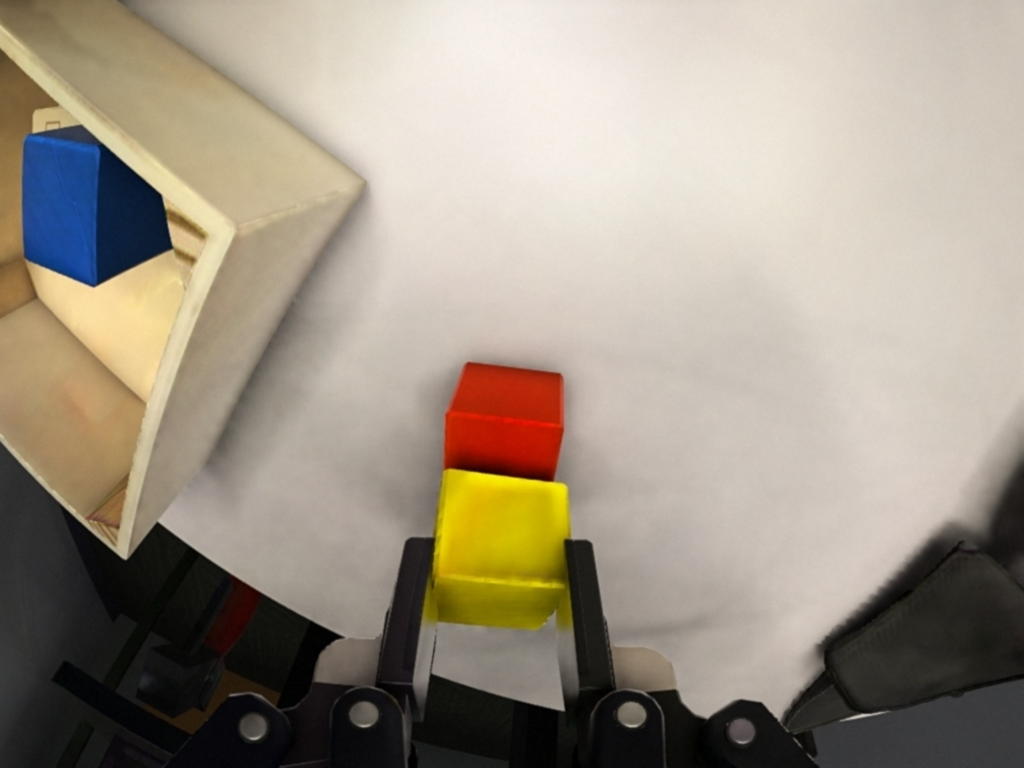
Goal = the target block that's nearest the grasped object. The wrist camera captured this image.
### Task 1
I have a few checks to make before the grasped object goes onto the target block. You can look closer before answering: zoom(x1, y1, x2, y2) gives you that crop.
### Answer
zoom(270, 300, 630, 660)
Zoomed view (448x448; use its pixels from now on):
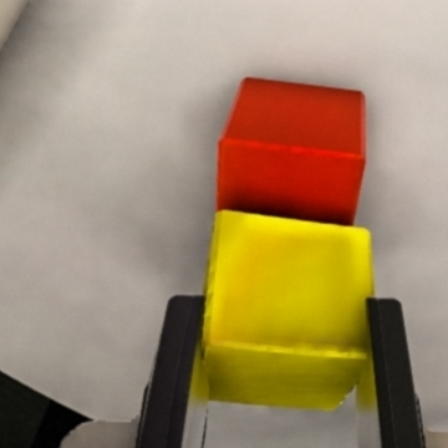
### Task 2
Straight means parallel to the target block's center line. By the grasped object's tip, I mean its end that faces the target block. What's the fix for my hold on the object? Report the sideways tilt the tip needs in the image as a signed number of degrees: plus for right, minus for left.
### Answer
7°
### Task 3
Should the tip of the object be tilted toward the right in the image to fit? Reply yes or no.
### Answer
yes
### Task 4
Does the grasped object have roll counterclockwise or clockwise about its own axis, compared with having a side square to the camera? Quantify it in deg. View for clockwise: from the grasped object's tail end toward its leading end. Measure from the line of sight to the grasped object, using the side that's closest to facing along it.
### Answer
10° clockwise
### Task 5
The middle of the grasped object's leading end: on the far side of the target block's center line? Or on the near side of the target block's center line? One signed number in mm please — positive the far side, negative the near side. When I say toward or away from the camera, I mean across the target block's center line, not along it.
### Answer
9.2
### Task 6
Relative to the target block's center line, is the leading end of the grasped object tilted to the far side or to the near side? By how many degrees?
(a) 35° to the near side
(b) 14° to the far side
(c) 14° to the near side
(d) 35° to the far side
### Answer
c
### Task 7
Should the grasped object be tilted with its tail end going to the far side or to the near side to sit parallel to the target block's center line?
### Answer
Near side
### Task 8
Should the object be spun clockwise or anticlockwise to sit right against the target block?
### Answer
anticlockwise
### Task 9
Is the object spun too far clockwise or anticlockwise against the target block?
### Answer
clockwise
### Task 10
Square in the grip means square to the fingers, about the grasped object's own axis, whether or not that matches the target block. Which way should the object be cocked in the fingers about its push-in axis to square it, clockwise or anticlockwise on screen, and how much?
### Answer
anticlockwise, 10°
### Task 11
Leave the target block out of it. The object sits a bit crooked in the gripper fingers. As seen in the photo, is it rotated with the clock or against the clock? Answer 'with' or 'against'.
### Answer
with
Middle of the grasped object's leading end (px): (281, 258)
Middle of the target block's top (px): (285, 207)
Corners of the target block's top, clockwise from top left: (216, 138), (367, 157), (346, 266), (214, 248)
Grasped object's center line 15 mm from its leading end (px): (279, 322)
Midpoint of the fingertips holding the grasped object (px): (284, 330)
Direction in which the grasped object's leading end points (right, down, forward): [0.00, -0.69, 0.73]
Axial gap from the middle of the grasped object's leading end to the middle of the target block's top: 5.6 mm
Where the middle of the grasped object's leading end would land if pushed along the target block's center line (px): (284, 240)
